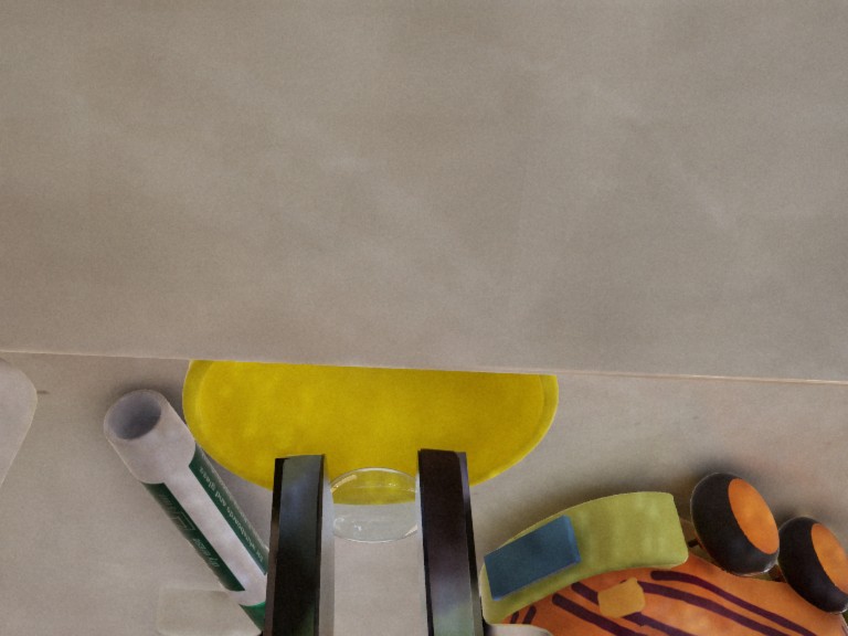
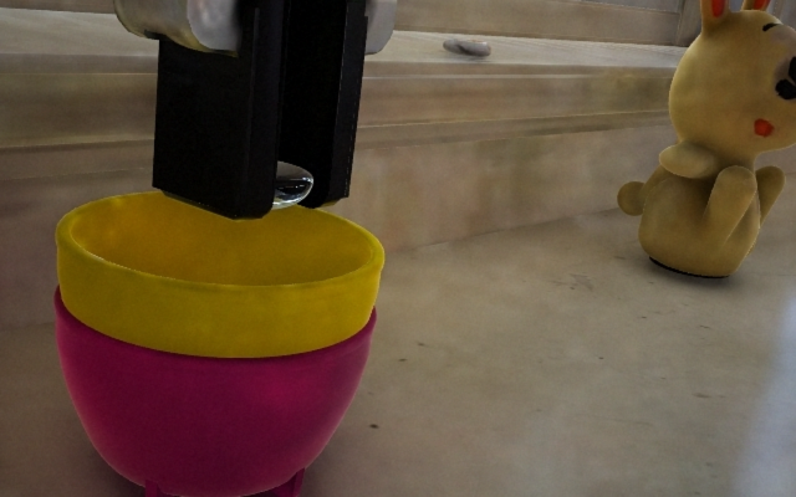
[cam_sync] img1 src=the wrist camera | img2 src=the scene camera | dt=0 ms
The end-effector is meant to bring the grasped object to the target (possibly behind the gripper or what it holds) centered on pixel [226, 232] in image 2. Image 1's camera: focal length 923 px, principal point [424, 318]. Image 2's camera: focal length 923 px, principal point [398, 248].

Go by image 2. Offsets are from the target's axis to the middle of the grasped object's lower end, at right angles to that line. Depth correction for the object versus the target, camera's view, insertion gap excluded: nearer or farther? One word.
farther
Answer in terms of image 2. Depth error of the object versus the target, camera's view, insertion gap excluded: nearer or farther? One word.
nearer
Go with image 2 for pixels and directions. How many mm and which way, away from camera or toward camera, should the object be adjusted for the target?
5.3 mm away from the camera.
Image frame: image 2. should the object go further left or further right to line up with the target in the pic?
further left
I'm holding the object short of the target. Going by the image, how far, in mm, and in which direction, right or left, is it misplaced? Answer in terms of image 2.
5.4 mm, right
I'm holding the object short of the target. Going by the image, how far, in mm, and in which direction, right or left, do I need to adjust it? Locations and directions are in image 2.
5.4 mm, left
